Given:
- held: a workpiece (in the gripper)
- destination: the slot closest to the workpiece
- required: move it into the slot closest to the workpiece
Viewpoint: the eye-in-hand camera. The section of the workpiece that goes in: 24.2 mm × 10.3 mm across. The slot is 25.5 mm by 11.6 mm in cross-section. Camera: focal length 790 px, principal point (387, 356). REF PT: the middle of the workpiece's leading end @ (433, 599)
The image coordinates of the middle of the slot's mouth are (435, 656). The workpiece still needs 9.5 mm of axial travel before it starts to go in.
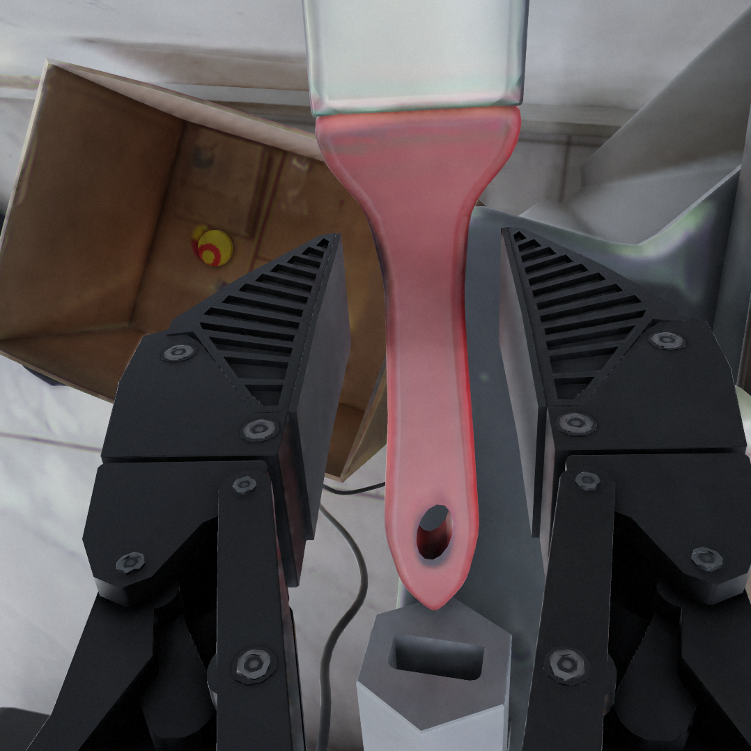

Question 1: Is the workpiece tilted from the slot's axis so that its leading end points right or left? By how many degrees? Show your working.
Leading end at (433, 599)
50 mm back along its center line: (429, 457)
If it were straight, that would be at (429, 458)
The difference has a component of 0.4 px right
At about 4.07 px/mm, that's 0.4 / 4.07 = 0.1 mm
Its tail end leans asin(0.1 / 50) = 0° that way
So: 0°
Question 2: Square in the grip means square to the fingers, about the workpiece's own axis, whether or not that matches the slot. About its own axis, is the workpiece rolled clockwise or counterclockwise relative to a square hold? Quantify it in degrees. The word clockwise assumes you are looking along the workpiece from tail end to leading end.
Counterclockwise, 1°
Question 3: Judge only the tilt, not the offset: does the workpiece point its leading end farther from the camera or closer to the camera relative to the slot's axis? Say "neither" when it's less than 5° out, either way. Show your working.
Leading end at (433, 599)
50 mm back along its center line: (429, 457)
If it were straight, that would be at (429, 458)
The difference has a component of 0.7 px farther from the camera
At about 2.58 px/mm, that's 0.7 / 2.58 = 0.3 mm
Its tail end leans asin(0.3 / 50) = 0° that way
So: neither
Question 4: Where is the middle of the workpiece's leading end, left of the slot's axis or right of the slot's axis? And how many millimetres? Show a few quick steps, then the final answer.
Leading end at (433, 599), slot at (435, 656)
Gap along the axis ≈ 9.5 mm
Pushed straight in, it lands at (434, 622)
Its miss has a component of 0.1 px left
Scale that way ≈ 3.59 px/mm
Offset = 0.1 / 3.59 = 0.0 mm
So: 0.0 mm
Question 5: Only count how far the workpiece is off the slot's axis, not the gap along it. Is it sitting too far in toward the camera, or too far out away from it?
Too far out away from it
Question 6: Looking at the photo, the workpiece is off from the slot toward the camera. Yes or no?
No
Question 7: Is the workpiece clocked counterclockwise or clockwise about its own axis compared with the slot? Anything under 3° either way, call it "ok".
Counterclockwise
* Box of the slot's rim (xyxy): [385, 632, 484, 682]
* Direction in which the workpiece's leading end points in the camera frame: [0.05, 0.85, 0.52]
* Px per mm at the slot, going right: 3.7
